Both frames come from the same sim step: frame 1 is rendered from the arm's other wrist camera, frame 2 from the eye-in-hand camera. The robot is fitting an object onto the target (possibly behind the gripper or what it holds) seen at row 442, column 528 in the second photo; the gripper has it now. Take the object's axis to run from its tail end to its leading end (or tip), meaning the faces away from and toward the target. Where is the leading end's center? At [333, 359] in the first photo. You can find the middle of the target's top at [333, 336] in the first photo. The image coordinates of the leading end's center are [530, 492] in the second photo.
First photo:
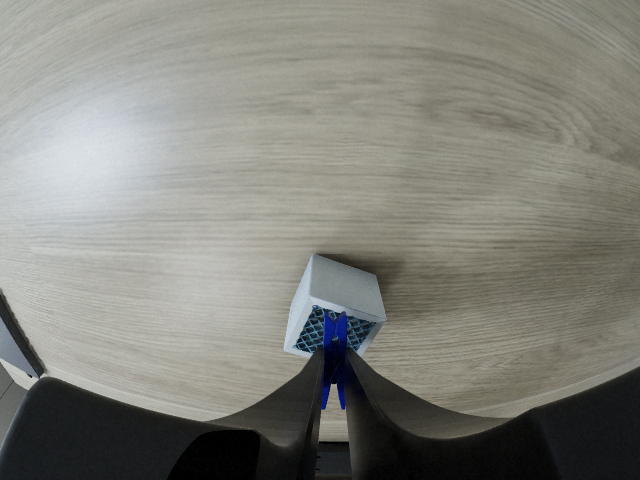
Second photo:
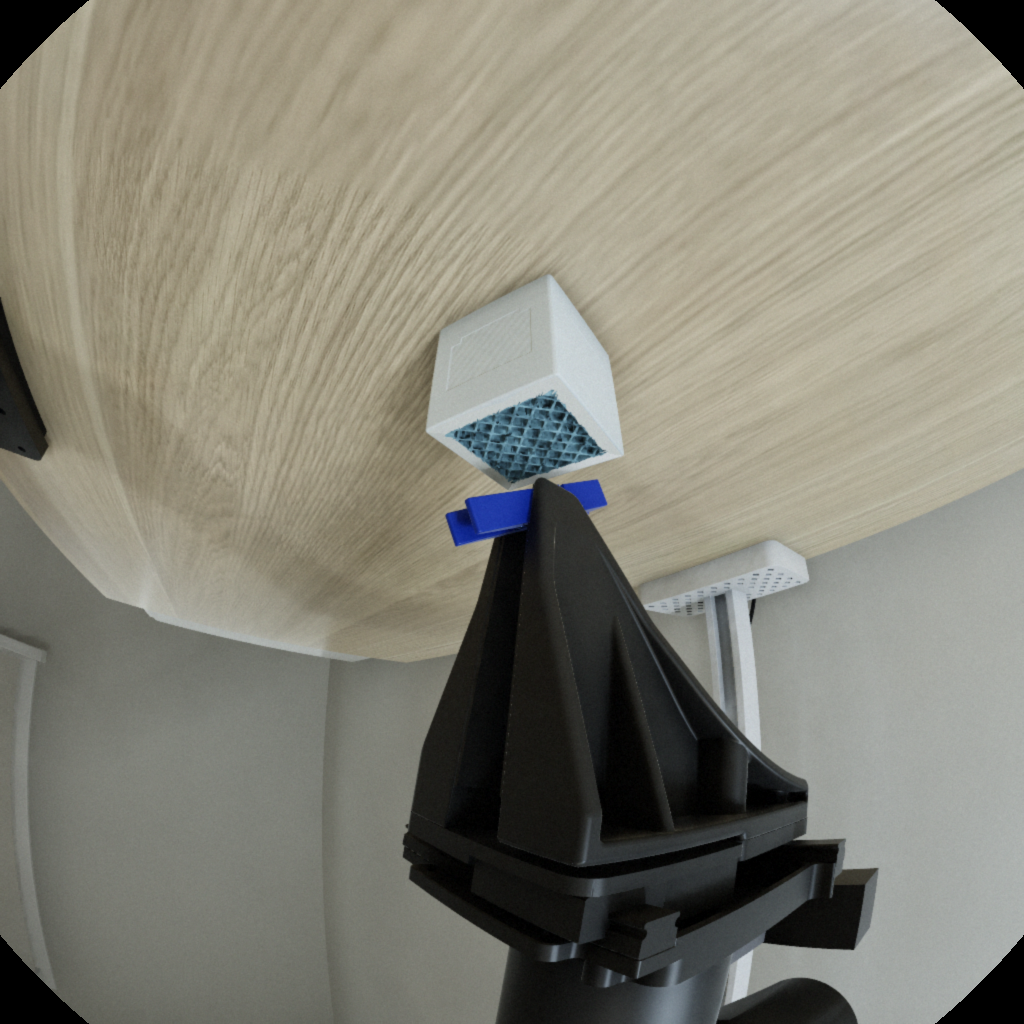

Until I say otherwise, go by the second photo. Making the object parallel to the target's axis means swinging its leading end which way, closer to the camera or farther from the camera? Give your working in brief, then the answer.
If it were straight, the object would be seen about 62° from end-on
It's seen about 79° from end-on
Its tail end leans 79 - 62 = 17° farther from the camera, so its leading end points closer to the camera
Answer: Farther

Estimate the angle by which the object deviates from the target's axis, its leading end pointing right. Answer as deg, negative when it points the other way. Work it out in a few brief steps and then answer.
Leading end at [530, 492]
10 mm back along its center line: [544, 530]
If it were straight, that would be at [530, 530]
The difference has a component of 13.7 px right
At about 4.19 px/mm, that's 13.7 / 4.19 = 3.3 mm
Its tail end leans asin(3.3 / 10) = 19° that way, so its leading end points left
Answer: -19
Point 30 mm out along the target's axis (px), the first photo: [333, 386]
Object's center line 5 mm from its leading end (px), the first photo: [333, 363]
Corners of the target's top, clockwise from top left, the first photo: [308, 294], [388, 318], [352, 369], [282, 351]
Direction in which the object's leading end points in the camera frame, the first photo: [0.02, -0.02, 1.00]
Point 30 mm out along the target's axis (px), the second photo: [530, 550]
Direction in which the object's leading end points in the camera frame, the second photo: [-0.33, -0.93, 0.17]
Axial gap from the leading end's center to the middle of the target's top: 14.7 mm
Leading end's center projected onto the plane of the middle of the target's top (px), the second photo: [529, 443]
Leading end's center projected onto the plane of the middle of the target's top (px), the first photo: [333, 336]

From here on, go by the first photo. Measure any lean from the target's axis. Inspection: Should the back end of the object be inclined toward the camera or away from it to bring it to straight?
The back end should be inclined 25° away from the camera.

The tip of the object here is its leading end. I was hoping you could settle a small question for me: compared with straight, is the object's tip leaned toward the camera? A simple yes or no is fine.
No
